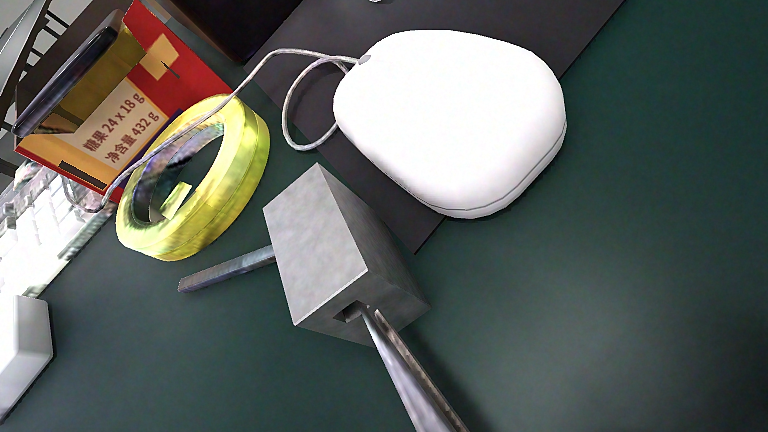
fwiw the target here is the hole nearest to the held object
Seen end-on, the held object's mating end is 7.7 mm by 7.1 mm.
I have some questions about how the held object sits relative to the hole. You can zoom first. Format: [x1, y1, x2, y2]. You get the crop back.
[280, 260, 450, 430]
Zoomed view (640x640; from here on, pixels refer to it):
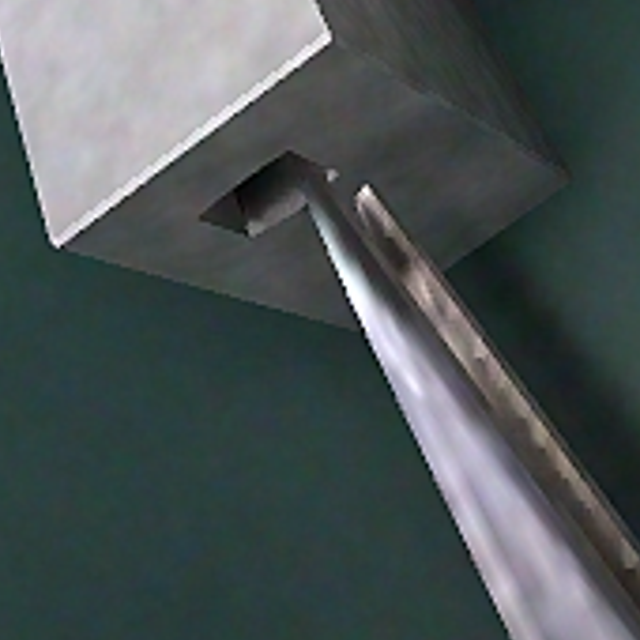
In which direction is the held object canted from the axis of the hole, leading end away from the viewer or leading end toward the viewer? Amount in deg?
5 degrees away
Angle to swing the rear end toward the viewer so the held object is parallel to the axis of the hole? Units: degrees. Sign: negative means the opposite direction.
-5
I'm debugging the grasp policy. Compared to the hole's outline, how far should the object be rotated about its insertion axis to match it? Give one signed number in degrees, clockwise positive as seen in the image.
10°
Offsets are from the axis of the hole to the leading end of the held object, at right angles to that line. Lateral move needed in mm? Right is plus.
-4.7 mm
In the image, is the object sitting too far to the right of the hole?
Yes
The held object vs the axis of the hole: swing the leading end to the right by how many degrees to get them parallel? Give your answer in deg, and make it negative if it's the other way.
+6
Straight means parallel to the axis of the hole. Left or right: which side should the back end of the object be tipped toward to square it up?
Left
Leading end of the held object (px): (338, 186)
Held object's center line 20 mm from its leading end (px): (482, 427)
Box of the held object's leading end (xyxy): [298, 170, 377, 201]
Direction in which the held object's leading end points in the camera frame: [-0.47, -0.56, 0.68]
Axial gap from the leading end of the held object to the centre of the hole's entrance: 1.9 mm
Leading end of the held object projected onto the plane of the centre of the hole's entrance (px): (329, 164)
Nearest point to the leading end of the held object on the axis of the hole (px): (279, 218)
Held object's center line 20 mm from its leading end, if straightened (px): (456, 454)
